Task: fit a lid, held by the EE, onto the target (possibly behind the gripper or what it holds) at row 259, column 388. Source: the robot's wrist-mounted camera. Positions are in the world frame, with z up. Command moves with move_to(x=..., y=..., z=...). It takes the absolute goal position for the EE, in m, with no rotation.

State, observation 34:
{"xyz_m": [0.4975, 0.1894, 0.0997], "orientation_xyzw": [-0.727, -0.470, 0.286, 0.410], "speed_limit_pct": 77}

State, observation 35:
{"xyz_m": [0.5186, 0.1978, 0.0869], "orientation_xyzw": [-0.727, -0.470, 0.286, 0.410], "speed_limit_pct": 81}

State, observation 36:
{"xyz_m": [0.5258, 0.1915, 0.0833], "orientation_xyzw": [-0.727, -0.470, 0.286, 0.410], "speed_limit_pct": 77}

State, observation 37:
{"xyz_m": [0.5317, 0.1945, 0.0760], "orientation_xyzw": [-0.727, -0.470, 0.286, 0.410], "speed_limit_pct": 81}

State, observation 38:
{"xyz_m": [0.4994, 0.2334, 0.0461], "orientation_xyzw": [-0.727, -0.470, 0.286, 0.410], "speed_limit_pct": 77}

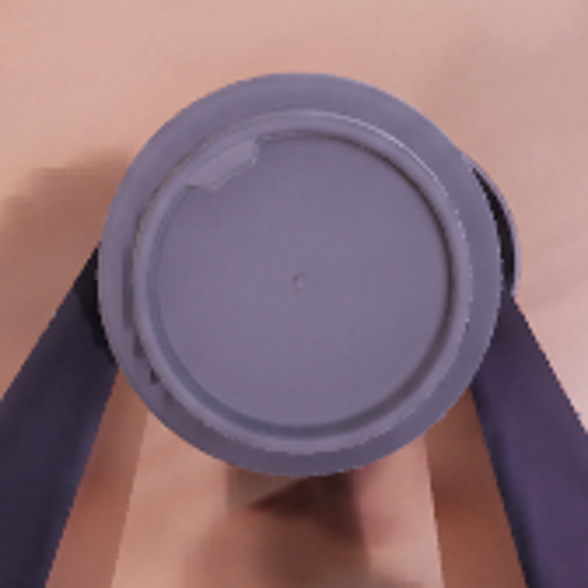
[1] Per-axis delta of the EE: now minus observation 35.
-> [-0.0192, 0.0356, -0.0408]

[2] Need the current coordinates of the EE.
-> [0.4994, 0.2334, 0.0461]
